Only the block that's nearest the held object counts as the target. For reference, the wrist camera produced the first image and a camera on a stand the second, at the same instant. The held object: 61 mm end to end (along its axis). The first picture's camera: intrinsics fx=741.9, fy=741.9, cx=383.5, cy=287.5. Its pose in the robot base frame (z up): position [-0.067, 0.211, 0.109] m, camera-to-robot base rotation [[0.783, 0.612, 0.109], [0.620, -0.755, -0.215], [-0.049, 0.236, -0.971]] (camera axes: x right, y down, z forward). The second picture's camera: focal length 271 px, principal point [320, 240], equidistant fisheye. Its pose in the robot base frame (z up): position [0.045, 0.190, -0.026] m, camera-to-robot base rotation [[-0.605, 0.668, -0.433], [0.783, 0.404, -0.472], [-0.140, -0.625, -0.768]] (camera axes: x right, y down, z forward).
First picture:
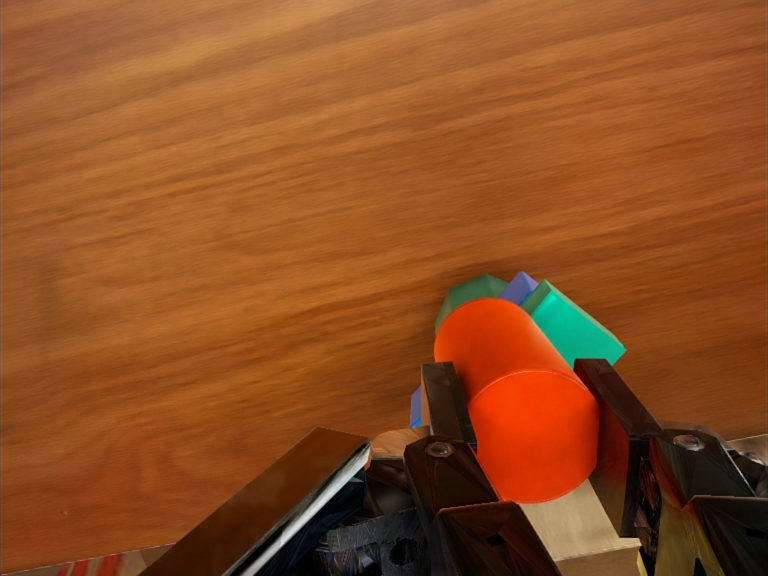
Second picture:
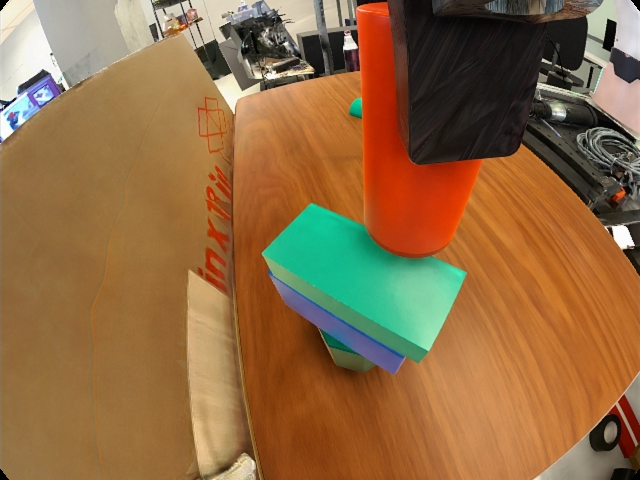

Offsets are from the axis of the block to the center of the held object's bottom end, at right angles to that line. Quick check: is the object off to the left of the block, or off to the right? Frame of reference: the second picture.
It's off to the right.

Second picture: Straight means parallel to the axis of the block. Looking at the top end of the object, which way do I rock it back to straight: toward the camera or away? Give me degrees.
Away from the camera, 3°

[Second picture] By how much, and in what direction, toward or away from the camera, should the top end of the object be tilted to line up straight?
3° away from the camera

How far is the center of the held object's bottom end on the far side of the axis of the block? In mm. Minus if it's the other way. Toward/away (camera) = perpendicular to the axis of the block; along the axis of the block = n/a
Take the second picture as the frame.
14.2

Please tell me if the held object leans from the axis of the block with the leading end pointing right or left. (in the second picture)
Left

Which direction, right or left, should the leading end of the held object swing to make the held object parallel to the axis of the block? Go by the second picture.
Right
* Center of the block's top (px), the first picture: [519, 398]
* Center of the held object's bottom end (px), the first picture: [486, 348]
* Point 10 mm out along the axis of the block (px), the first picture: [524, 411]
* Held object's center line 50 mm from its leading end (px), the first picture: [520, 418]
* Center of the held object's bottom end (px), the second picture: [409, 219]
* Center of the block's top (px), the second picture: [360, 263]
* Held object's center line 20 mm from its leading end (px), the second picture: [418, 170]
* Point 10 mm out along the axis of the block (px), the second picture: [359, 243]
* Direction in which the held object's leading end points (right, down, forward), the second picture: [0.12, 0.58, 0.80]
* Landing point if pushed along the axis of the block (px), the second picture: [407, 231]
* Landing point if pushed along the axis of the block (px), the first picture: [485, 341]
